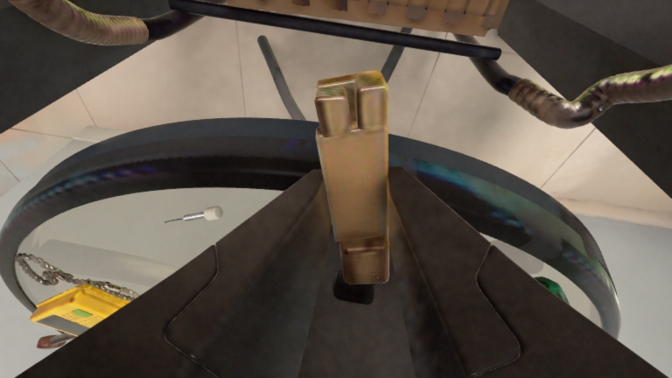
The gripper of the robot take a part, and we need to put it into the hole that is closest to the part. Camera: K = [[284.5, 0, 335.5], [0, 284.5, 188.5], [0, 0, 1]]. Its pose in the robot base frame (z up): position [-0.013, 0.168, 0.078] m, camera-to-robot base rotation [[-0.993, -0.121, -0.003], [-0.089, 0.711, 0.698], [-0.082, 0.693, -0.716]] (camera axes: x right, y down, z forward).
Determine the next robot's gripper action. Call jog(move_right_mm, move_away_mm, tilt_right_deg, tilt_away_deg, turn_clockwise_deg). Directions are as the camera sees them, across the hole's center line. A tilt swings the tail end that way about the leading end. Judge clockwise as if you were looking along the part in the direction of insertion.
jog(-2.9, 9.8, 13, -1, 0)

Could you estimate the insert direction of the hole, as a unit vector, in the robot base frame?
[0.00, 1.00, 0.00]

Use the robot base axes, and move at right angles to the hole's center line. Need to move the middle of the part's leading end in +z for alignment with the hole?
no

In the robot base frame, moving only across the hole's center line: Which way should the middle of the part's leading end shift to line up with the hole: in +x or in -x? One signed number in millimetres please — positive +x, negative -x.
0.5
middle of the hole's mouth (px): (353, 286)
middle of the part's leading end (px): (365, 271)
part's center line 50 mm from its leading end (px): (354, 143)
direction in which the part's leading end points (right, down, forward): [0.12, 0.76, 0.63]
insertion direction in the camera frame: [-0.09, 0.71, 0.70]
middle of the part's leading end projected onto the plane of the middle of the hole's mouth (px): (353, 309)
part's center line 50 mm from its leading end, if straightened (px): (403, 153)
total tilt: 13°
